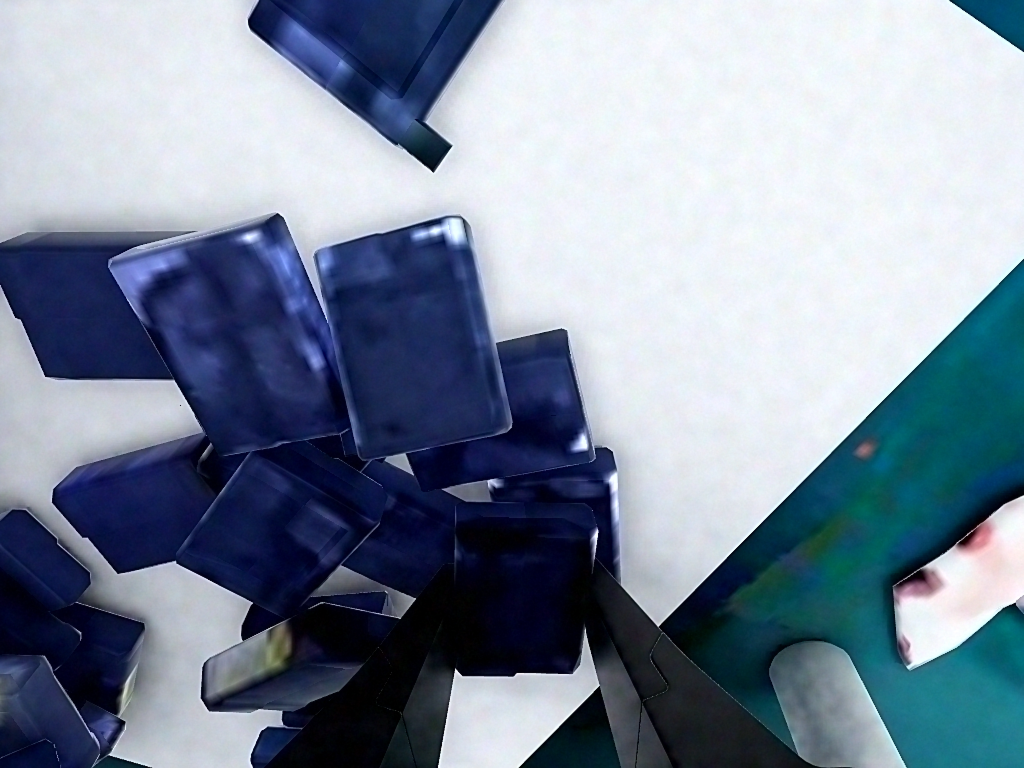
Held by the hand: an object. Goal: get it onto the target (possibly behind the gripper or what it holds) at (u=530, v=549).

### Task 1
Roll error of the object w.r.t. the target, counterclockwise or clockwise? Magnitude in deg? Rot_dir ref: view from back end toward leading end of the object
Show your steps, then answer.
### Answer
Across its leading end, its midline runs from [454, 572] to [579, 572]
Matched to the target, that would run from [455, 580] to [580, 564]
So it's rolled about 9° clockwise
Answer: 9° clockwise

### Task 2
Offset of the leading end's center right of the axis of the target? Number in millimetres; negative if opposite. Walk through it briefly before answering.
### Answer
Leading end at [517, 572], target at [530, 549]
Gap along the axis ≈ 6.3 mm
Pushed straight on, it lands at [518, 554]
Its miss has a component of 12.0 px left
Scale that way ≈ 3.65 px/mm
Offset = 12.0 / 3.65 = 3.3 mm
Answer: -3.3

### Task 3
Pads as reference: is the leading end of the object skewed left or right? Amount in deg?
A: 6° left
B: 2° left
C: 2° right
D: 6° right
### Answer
B

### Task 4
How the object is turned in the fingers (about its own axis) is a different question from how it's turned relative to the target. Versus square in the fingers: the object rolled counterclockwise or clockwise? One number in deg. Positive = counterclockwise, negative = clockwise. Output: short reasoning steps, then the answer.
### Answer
Across its leading end, its midline runs from [454, 572] to [579, 572]
Square in the fingers, that would run from [454, 577] to [580, 567]
So it's rolled about 6° clockwise
Answer: -6

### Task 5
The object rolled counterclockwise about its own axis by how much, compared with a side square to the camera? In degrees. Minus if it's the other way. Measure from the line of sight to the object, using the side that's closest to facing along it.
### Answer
-7

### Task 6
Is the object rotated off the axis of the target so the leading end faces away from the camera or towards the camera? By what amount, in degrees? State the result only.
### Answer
5° away

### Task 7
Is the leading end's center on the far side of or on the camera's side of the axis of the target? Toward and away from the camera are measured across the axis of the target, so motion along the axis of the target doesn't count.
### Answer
far side
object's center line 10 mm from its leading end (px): [520, 600]
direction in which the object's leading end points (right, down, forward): [-0.05, -0.41, 0.91]
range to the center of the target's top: 16.6 cm
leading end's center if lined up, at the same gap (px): [530, 567]
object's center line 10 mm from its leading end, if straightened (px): [516, 602]
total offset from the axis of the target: 3.8 mm
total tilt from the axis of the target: 7°
